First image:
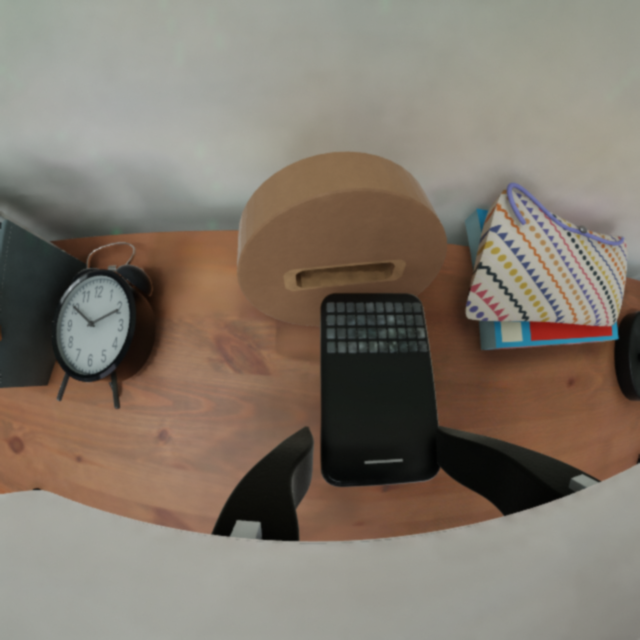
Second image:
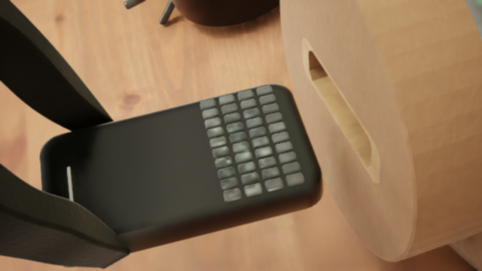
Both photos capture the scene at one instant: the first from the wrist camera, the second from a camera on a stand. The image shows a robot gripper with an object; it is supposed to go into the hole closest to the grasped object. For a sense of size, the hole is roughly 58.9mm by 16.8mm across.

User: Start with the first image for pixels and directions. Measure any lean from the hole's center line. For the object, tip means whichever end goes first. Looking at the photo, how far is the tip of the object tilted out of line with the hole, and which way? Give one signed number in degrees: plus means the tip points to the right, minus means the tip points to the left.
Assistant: 8°

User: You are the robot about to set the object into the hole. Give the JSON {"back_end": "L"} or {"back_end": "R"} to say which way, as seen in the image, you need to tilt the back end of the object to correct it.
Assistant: {"back_end": "R"}

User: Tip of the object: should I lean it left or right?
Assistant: Left.

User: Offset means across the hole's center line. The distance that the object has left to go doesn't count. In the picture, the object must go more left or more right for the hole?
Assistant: More left

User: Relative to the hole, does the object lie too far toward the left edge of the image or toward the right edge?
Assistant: It lies too far toward the right edge.
